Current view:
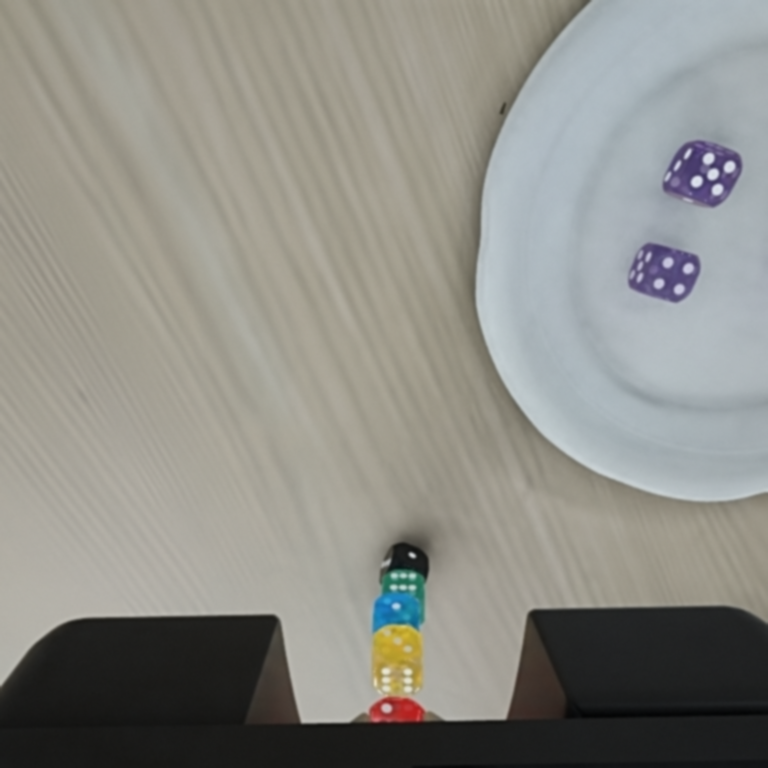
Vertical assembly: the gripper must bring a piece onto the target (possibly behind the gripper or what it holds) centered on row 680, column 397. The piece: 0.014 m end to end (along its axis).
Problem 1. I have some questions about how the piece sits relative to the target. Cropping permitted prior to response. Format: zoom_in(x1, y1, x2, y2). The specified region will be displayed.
zoom_in(350, 630, 480, 760)
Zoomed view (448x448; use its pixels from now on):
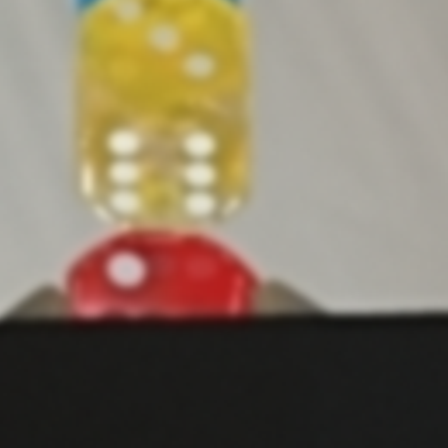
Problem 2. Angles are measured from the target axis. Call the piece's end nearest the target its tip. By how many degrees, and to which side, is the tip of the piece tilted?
3° to the left
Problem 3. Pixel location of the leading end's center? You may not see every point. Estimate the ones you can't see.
(157, 292)
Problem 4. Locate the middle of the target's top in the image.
(162, 174)
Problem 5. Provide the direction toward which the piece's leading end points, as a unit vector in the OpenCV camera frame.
[0.00, -0.36, 0.93]
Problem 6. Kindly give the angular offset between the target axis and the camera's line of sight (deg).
46°
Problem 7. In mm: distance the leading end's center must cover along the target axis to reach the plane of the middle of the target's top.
10.2 mm
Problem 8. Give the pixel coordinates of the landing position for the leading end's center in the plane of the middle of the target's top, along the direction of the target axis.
(160, 180)
